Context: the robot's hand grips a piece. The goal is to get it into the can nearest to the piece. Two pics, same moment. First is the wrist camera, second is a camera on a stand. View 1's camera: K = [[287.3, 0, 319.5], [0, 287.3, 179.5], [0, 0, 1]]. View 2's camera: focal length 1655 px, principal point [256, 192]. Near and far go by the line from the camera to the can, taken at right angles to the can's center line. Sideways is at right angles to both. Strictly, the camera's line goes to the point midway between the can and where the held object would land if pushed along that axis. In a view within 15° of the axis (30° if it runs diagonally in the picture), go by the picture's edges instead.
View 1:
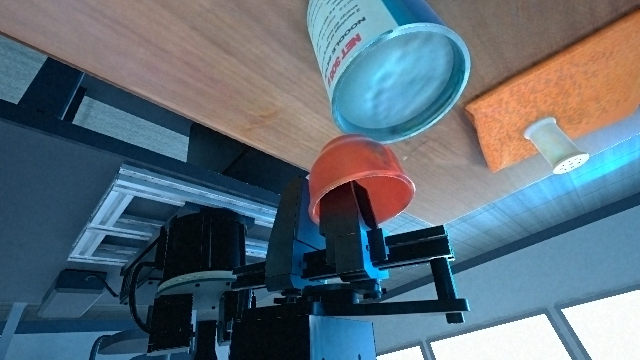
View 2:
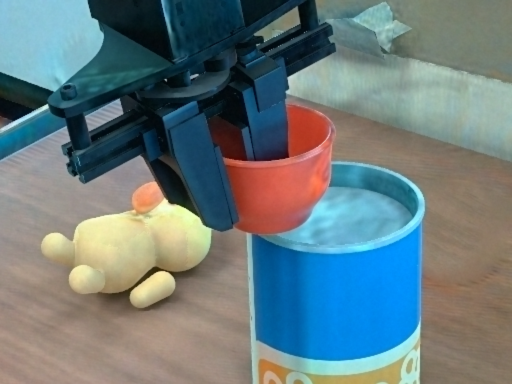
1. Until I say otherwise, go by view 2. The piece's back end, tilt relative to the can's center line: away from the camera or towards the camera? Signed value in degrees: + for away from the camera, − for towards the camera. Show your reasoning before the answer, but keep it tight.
If it were straight, the piece would be seen about 61° from end-on
It's seen about 62° from end-on
Its back end leans 62 - 61 = 1° away from the camera, so its leading end points towards the camera
Answer: 1
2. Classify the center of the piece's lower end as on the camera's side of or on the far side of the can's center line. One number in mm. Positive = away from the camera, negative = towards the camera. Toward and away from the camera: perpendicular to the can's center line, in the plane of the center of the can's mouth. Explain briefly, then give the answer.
View 2: leading end at [268, 217], can at [333, 202]
View 1: leading end at [347, 152], can at [399, 96]
Let g be the gap along the axis, d the offset away from view 2's camera, and s the offset to the right in view 2
s ≈ -22.5 mm
In view 2 it looks -4.8 mm out along the axis: 0.88 g + 0.48 d + 0.01 s = -4.8
In view 1 it looks 10.7 mm out along the axis: 0.71 g - 0.54 d + 0.44 s = 10.7
Solving: g = 9.1 mm, d = -26.2 mm
Answer: -26.2
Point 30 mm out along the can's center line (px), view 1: [424, 144]
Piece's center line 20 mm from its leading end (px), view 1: [356, 184]
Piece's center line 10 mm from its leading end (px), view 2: [267, 190]
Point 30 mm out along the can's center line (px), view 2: [332, 125]
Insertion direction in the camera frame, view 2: [0.03, 0.88, 0.47]
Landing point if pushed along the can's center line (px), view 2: [269, 240]
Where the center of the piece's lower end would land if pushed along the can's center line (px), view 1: [343, 139]
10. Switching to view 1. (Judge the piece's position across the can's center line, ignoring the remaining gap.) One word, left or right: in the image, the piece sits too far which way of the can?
left
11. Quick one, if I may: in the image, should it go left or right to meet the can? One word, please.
right
